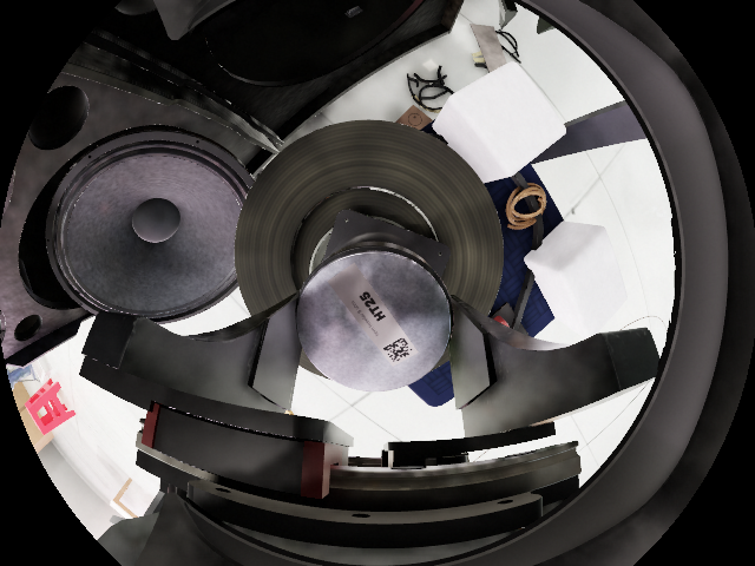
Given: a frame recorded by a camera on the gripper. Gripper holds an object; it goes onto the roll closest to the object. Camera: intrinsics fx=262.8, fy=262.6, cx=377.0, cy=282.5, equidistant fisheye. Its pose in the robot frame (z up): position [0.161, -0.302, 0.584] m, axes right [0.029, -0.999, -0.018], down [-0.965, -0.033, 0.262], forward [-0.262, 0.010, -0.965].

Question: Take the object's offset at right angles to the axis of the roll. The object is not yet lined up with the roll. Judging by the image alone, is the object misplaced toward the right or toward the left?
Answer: Toward the right

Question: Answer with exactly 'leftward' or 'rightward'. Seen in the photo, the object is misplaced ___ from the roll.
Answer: rightward

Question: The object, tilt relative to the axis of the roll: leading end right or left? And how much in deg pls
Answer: 0°

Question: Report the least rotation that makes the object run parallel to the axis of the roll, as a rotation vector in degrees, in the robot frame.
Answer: [0, 1, 0]

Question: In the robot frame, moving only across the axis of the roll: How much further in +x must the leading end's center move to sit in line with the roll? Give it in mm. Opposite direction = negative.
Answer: 12.2

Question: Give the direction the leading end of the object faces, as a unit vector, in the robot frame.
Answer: [0.02, -0.01, -1.00]

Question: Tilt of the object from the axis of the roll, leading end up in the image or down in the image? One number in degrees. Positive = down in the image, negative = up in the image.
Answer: -1

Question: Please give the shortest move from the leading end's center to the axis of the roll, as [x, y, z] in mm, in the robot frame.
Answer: [12.2, 10.4, 0.0]

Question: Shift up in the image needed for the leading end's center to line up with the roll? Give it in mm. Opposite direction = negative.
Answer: 12.5

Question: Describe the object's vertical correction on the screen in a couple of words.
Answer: Move it up
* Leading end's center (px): (377, 280)
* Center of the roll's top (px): (364, 265)
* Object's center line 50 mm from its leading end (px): (375, 303)
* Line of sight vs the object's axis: 16°

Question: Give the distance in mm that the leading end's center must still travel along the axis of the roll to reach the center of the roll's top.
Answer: Can't tell exactly from nearly end-on: roughly 0 to 4 mm. A side view would help.
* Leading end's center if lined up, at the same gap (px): (364, 265)
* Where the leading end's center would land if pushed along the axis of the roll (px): (377, 280)
